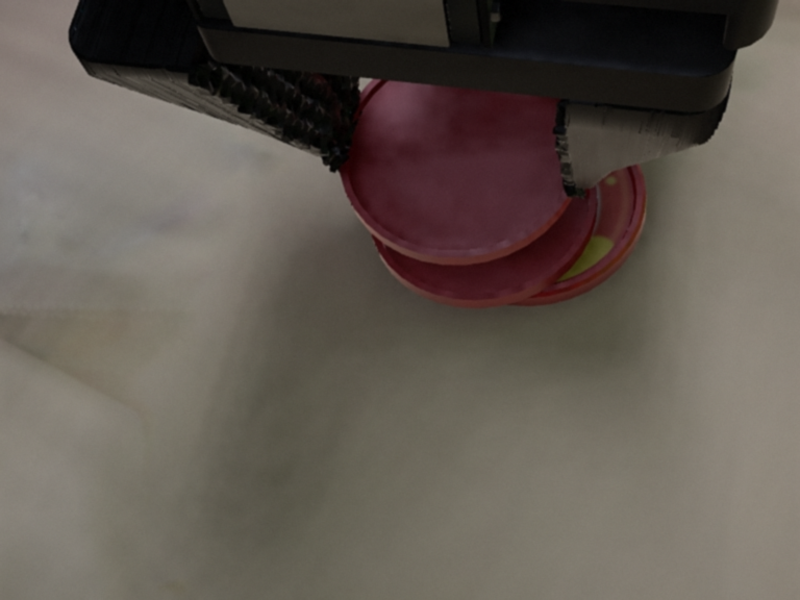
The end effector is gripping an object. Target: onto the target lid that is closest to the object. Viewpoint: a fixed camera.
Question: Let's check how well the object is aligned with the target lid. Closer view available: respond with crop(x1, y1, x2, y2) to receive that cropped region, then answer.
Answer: crop(280, 50, 710, 480)
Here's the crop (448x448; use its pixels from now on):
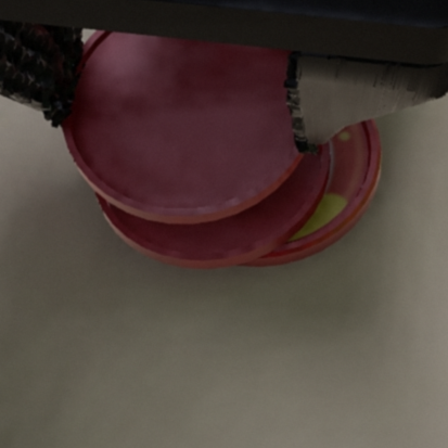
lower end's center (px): (188, 109)
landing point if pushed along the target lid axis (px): (198, 152)
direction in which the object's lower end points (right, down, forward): [0.15, 0.37, 0.92]
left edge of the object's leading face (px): (66, 137)
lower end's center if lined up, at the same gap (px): (199, 112)
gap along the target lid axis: 15.3 mm
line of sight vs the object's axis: 30°
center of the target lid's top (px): (208, 154)

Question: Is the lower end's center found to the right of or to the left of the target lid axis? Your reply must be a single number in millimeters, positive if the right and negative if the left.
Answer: -2.0

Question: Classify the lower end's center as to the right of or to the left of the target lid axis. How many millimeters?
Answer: 2.0 mm left

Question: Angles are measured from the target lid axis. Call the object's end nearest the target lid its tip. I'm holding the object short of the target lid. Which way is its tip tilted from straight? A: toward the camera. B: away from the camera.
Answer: B

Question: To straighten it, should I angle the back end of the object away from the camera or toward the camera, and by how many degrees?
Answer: Away from the camera, 7 degrees

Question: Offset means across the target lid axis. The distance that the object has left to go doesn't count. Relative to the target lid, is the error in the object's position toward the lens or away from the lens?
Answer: Away from the lens

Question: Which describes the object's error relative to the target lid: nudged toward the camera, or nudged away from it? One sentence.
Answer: It's nudged away from the camera.
